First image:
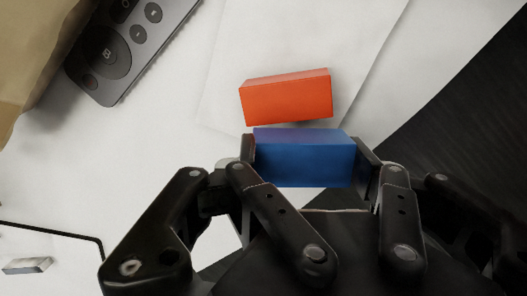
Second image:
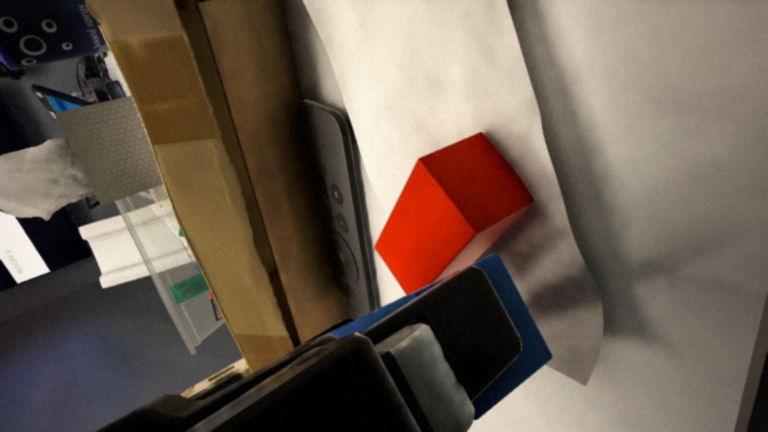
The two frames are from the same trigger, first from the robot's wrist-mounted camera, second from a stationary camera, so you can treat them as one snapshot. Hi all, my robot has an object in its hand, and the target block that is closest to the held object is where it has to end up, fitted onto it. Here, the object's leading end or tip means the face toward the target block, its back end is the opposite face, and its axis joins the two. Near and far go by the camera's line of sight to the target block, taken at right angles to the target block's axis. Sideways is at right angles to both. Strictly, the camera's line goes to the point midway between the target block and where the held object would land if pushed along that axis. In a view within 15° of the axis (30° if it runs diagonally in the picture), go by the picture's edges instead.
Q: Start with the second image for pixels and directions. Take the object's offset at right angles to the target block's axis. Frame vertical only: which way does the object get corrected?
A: Toward the top
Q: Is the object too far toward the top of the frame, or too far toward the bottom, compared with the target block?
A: Too far toward the bottom
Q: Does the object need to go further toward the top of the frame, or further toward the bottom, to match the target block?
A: Further toward the top
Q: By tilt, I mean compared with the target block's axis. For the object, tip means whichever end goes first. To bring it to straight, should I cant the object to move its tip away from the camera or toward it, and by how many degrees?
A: Tip toward the camera, 9°
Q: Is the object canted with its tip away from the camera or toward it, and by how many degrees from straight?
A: Tip away from the camera, 9°
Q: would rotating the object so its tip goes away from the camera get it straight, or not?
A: no
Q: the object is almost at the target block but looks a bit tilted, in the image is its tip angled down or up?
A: its tip is angled down.
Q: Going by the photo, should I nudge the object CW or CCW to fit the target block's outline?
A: Nudge it 11° CCW.
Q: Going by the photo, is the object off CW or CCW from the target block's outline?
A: It's off 11° CW.
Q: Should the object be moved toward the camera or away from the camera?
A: away from the camera
